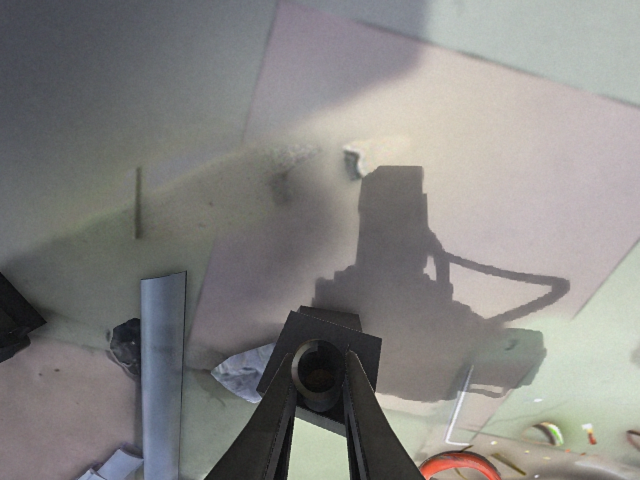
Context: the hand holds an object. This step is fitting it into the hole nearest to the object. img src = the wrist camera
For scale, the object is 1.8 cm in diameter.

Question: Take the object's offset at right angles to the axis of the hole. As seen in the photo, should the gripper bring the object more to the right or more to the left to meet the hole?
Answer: It should bring it more to the left.
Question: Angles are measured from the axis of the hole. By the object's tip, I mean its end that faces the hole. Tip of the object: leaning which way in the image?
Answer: Right
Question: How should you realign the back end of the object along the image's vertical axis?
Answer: Tilt it up
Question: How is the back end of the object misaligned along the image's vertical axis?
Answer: Tilted down
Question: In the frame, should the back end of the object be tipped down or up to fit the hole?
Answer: up
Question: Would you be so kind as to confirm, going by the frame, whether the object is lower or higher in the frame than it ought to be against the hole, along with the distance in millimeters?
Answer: Lower, 11 mm
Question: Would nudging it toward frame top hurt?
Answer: No
